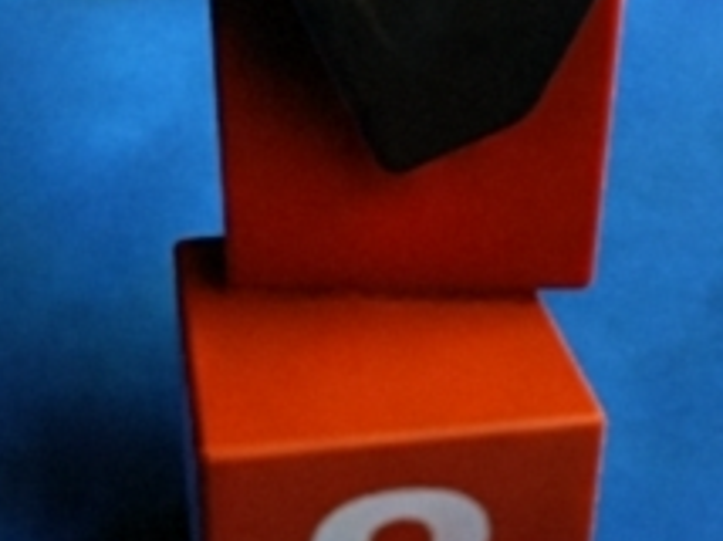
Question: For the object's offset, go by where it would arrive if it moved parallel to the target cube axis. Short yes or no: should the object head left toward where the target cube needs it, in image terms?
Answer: Yes
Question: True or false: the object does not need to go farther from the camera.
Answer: True
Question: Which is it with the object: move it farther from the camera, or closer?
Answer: Move it closer to the camera, 17 mm.
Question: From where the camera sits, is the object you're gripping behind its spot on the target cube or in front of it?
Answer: Behind
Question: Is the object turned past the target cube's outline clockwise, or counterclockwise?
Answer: clockwise
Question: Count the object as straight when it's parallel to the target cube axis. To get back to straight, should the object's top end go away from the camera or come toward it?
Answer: Away
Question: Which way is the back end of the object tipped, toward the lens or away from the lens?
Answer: Toward the lens
